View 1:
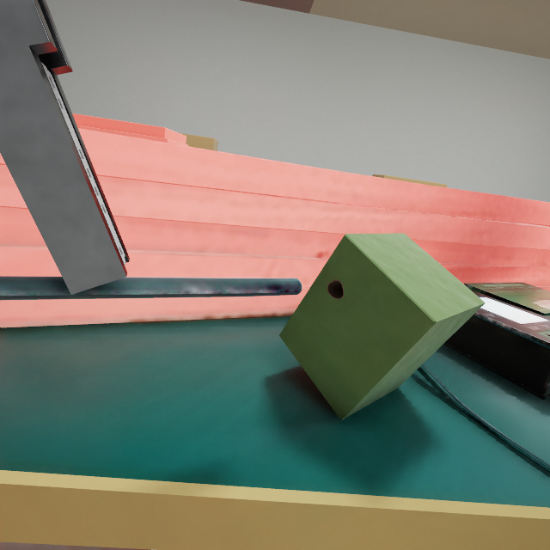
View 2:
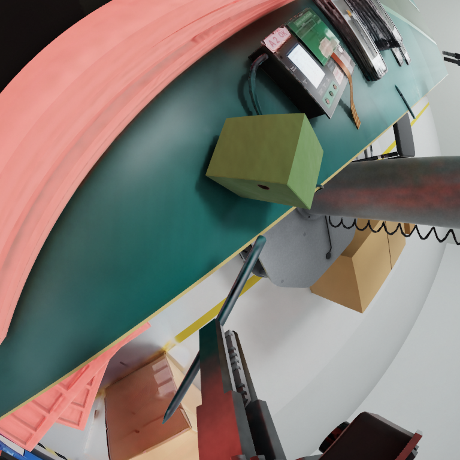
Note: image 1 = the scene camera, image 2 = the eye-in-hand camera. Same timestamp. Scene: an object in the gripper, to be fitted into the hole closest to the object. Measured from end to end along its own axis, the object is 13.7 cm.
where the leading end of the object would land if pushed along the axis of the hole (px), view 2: [276, 190]
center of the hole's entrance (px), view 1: [335, 290]
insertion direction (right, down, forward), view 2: [0.30, -0.95, 0.04]
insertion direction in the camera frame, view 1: [0.73, -0.08, 0.68]

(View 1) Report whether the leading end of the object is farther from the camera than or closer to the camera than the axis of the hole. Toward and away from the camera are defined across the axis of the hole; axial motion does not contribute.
closer

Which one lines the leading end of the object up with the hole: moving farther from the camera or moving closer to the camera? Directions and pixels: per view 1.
farther
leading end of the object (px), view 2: [263, 236]
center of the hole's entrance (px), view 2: [263, 187]
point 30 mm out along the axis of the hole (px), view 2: [248, 235]

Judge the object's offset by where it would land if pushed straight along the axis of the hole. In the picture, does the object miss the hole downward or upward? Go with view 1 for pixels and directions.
It misses upward in the picture.
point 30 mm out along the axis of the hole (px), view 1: [280, 300]
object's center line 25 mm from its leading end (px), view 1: [228, 286]
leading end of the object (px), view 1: [298, 286]

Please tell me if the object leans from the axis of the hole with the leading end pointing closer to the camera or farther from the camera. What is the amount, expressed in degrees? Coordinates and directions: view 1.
10° closer

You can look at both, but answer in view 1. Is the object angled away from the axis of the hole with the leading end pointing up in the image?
no
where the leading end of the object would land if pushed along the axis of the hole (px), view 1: [349, 278]
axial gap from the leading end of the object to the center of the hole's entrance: 28.0 mm
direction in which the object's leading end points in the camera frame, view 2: [0.45, -0.88, 0.17]

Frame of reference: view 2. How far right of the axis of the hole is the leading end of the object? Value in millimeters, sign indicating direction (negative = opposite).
8.1

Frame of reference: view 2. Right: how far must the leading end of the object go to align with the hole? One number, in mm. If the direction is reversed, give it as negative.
-8.1

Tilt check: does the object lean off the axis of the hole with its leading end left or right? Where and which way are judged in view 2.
right

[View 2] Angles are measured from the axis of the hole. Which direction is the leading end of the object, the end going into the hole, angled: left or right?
right
